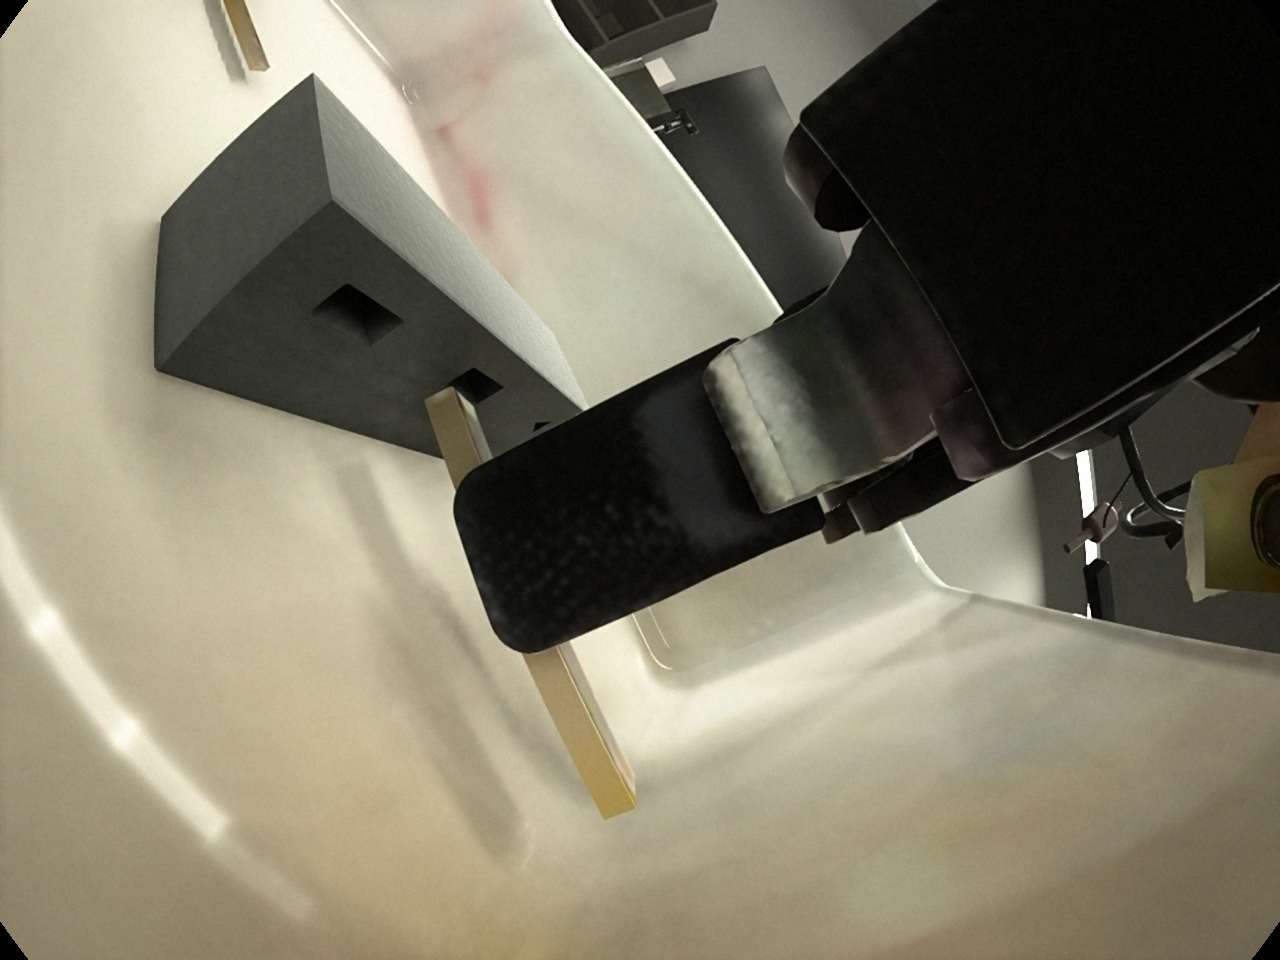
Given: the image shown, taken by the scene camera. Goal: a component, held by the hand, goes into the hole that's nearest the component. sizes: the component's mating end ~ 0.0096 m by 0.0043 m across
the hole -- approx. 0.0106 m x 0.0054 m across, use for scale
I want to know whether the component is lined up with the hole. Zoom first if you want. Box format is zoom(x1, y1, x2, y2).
zoom(290, 310, 500, 520)
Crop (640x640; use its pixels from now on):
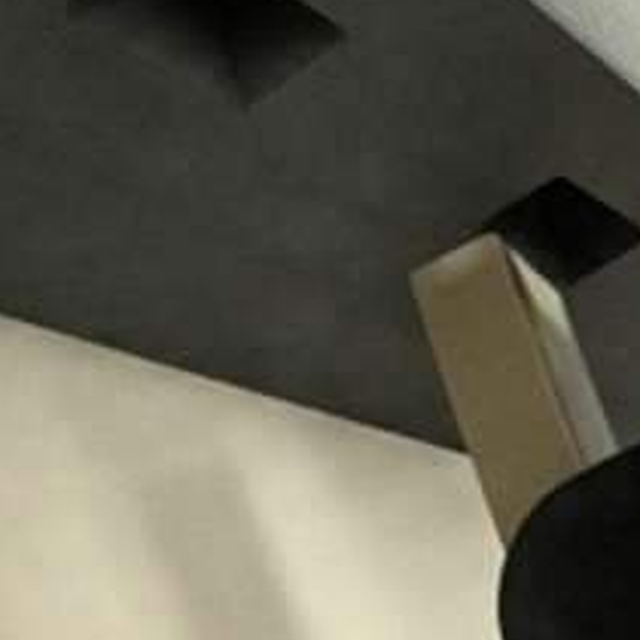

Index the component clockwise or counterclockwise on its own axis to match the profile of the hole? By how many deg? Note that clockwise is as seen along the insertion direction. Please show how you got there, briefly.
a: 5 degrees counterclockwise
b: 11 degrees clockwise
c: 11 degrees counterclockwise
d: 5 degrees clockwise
Across its leading end, its midline runs from (444,298) to (528,257)
Matched to the hole, that would run from (448,300) to (524,254)
So it's rolled about 11° clockwise
So: c

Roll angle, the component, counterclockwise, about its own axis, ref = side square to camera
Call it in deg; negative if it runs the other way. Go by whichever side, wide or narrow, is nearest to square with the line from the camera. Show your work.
Across its leading end, its midline runs from (444,298) to (528,257)
Square to the camera, that would run from (441,294) to (530,260)
So it's rolled about 12° counterclockwise
So: 12

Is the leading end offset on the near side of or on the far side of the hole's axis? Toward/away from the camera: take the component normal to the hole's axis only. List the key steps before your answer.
Leading end at (486,277), hole at (564,234)
Gap along the axis ≈ 3.0 mm
Pushed straight in, it lands at (466,223)
Its miss has a component of 47.2 px to the near side
Scale that way ≈ 9.72 px/mm
Offset = 47.2 / 9.72 = 4.9 mm
So: near side

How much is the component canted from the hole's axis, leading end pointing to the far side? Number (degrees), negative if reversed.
-1
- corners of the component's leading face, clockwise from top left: (404,263), (493,219), (559,290), (479,329)
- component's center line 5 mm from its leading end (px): (520,373)
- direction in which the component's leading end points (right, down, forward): [-0.42, -0.89, 0.17]
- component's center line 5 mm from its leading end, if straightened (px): (522,372)
